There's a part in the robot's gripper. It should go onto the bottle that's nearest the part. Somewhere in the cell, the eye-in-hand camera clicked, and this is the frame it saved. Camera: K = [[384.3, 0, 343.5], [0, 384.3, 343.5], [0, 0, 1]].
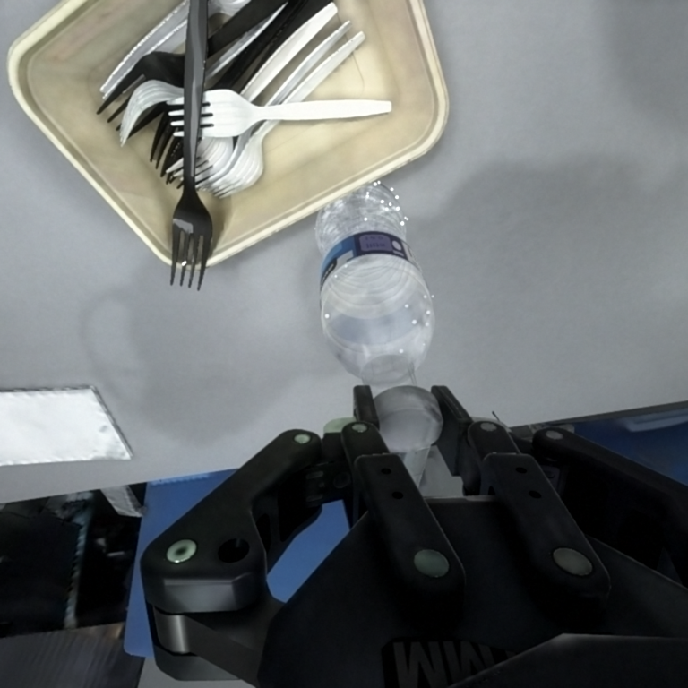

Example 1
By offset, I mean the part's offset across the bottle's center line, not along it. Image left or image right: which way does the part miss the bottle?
Image right
